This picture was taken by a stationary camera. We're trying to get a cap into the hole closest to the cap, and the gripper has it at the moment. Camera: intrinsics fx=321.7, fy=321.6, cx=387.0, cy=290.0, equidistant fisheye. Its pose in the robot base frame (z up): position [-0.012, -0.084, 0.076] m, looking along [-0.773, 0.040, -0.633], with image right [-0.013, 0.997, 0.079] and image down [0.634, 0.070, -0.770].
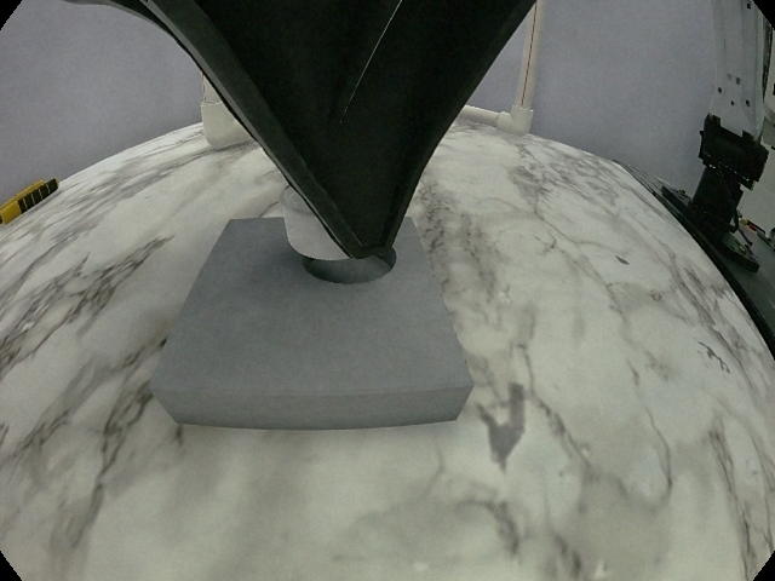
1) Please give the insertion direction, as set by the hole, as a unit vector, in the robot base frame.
[0.00, 0.00, -1.00]
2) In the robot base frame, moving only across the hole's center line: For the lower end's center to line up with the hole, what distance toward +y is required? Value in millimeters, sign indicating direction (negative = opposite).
4
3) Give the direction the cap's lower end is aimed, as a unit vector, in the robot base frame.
[-0.04, 0.05, -1.00]
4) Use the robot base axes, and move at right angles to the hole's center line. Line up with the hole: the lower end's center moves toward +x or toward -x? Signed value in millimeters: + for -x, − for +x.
2
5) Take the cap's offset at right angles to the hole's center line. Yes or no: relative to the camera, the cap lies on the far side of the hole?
No
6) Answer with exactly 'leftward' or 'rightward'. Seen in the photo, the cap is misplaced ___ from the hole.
leftward
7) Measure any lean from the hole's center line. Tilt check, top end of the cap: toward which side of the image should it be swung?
Right
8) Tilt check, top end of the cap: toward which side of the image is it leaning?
Left
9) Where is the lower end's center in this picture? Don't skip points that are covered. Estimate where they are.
(336, 233)
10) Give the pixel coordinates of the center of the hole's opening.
(348, 253)
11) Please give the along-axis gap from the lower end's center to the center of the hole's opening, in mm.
9
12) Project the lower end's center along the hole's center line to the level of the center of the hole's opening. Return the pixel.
(336, 257)
